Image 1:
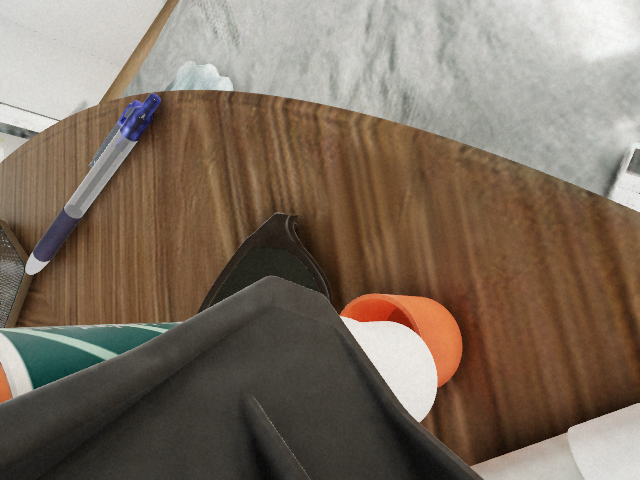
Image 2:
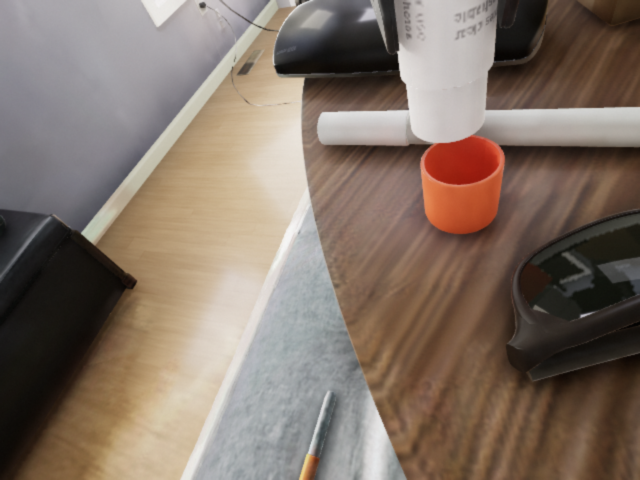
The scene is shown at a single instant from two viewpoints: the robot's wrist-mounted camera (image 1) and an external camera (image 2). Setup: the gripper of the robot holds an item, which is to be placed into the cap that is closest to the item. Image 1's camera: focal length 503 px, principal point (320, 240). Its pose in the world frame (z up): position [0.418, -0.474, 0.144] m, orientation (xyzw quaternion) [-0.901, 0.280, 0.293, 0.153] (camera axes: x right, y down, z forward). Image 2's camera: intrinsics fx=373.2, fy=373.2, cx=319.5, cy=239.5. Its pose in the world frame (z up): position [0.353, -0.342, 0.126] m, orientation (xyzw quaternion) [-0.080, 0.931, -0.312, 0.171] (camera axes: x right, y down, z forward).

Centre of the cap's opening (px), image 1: (374, 347)
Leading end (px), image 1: (387, 374)
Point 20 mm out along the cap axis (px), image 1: (325, 352)
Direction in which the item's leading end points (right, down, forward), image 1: [0.60, 0.10, 0.80]
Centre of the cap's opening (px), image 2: (461, 159)
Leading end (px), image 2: (446, 121)
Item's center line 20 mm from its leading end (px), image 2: (445, 63)
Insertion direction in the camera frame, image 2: [0.27, 0.61, 0.75]
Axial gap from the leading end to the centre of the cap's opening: 9 mm
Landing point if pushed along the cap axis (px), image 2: (447, 142)
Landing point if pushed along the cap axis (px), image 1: (407, 371)
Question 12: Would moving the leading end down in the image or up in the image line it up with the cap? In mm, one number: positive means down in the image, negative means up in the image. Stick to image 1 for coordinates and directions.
-7
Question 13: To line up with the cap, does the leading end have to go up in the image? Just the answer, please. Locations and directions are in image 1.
Yes
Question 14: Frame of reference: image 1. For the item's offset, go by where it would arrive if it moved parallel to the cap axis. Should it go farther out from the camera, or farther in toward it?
Farther out from the camera, 8 mm.
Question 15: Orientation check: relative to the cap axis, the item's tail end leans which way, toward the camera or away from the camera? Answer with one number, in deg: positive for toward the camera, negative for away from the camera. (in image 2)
-1.3
